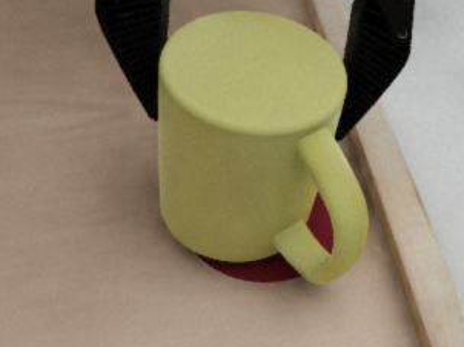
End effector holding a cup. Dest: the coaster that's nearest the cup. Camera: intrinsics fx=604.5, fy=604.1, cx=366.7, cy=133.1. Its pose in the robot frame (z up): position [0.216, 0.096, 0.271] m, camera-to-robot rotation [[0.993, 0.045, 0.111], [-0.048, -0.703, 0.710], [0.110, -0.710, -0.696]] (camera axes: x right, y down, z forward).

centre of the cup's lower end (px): [237, 198]
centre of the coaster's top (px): [269, 208]
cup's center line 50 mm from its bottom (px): [245, 135]
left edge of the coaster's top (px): [181, 212]
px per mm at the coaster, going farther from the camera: 1.4
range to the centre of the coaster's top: 33.7 cm
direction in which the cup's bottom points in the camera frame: [-0.23, 0.68, 0.69]
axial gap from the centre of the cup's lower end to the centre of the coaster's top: 7.4 mm
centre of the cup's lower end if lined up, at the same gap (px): [269, 199]
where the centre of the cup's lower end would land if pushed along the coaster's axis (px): [238, 207]
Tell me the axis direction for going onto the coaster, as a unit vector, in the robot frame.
[0.00, 0.00, -1.00]
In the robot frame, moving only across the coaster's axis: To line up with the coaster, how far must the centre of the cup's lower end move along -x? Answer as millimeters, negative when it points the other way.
-16.9
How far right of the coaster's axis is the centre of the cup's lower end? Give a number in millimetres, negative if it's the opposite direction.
-16.8
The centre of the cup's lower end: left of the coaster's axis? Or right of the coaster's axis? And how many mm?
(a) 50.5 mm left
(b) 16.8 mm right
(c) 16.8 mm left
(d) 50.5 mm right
c
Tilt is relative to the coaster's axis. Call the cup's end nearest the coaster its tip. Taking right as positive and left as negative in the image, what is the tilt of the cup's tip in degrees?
-7°
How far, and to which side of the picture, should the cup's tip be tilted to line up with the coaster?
7° to the right
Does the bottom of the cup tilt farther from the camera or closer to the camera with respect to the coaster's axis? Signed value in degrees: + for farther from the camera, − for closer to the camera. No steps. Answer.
2
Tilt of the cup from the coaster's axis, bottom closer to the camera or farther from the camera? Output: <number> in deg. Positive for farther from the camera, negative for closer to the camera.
2
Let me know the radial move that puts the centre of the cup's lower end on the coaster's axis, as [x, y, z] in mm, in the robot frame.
[16.9, 0.3, 0.0]
